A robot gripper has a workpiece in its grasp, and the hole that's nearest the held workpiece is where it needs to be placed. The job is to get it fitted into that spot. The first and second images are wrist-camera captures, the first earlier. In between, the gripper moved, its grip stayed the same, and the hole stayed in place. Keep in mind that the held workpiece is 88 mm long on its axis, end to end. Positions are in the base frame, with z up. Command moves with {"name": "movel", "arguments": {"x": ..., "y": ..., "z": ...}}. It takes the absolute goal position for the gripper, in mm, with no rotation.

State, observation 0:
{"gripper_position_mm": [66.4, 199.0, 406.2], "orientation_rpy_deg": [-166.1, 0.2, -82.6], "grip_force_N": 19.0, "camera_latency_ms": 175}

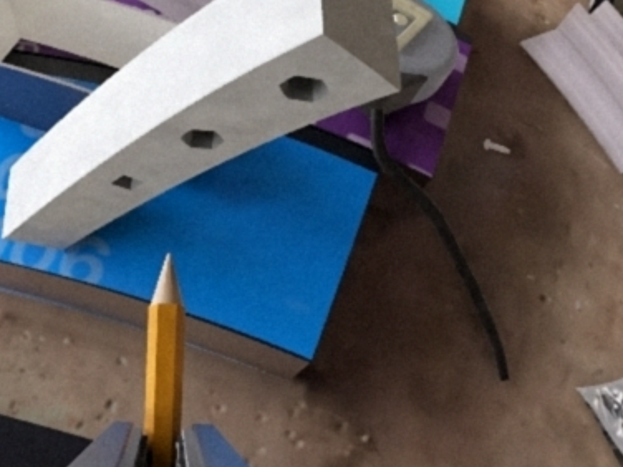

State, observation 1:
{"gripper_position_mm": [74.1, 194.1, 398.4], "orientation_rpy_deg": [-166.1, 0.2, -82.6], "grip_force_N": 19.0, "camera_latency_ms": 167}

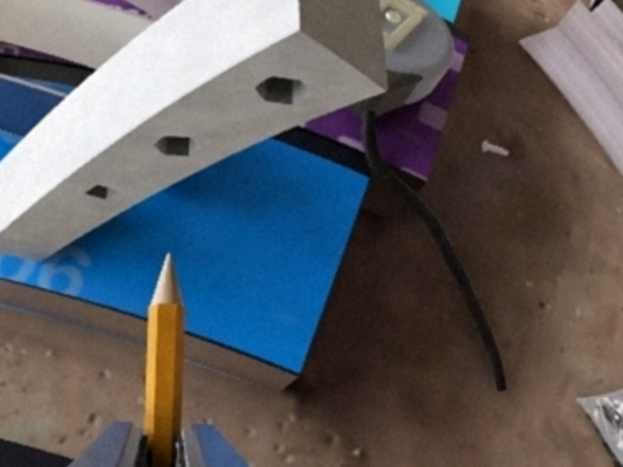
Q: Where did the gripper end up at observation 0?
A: [66.4, 199.0, 406.2]
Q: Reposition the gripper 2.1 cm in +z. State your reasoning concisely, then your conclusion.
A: Now at [74.1, 194.1, 398.4]
Move by [0.0, 0.0, 21.0]
x: 74.1 + 0.0 = 74.1
y: 194.1 + 0.0 = 194.1
z: 398.4 + 21.0 = 419.4
Answer: {"name": "movel", "arguments": {"x": 74.1, "y": 194.1, "z": 419.4}}
